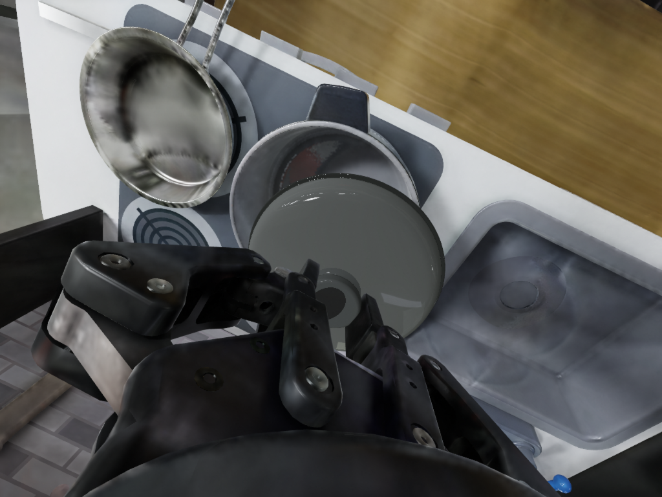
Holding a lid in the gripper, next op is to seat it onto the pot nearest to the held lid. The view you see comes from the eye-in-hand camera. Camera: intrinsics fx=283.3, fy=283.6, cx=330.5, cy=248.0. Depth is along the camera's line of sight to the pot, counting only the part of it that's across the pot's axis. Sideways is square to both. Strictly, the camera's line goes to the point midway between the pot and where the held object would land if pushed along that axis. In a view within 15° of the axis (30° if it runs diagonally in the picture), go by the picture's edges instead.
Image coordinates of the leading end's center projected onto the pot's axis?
(313, 235)
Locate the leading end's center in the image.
(341, 270)
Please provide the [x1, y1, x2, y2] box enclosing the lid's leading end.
[250, 172, 443, 342]
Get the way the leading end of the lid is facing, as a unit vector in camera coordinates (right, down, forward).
[0.20, -0.46, 0.87]
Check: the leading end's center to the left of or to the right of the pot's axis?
Right
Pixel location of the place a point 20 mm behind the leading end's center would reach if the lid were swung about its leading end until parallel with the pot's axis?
(334, 288)
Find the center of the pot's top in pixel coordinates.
(318, 227)
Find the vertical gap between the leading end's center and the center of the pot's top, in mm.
12.8
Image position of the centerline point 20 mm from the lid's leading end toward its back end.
(335, 289)
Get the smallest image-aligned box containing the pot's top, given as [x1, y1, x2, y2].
[229, 121, 420, 306]
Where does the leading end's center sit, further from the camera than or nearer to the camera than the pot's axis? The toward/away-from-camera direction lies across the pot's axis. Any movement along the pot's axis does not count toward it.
Further
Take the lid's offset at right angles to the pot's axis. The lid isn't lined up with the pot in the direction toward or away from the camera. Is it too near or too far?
Too far
